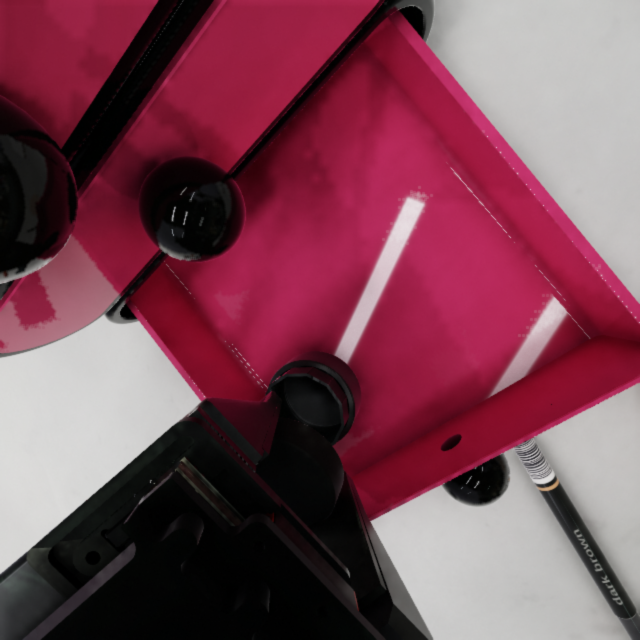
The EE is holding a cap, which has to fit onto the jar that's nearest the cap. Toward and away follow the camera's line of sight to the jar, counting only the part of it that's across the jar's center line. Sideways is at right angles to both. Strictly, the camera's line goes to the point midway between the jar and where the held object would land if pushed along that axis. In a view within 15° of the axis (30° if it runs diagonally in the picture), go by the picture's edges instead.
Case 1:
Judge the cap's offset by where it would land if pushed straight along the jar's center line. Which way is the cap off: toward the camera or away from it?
Away from the camera, 10 mm.
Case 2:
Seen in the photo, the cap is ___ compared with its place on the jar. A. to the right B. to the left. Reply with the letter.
A
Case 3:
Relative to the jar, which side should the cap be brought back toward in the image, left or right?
Left
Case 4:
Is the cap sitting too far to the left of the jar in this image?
No
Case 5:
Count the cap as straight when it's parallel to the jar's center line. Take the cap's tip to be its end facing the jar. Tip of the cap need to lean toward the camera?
No
